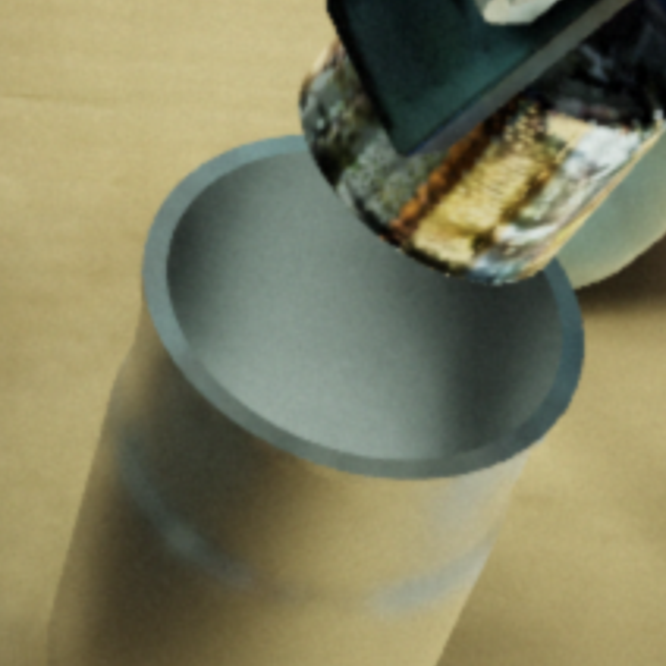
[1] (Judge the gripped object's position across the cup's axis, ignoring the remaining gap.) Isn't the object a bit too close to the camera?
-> No
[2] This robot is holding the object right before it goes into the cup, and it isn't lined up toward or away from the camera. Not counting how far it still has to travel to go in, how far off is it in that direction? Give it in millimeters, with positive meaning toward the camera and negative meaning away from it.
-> -3.0 mm
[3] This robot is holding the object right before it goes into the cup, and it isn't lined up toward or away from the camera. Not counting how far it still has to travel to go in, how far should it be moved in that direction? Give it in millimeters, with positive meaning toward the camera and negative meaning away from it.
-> +3.0 mm
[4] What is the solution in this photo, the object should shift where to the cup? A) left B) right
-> A
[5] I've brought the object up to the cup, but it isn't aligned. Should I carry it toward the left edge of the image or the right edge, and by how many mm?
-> The left edge, 1.3 mm
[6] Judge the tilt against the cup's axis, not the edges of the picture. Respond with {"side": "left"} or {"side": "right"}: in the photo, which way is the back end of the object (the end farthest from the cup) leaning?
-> {"side": "right"}
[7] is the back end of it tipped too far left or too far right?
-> right
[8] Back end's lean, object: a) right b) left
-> a
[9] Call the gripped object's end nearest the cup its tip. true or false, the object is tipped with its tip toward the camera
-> true
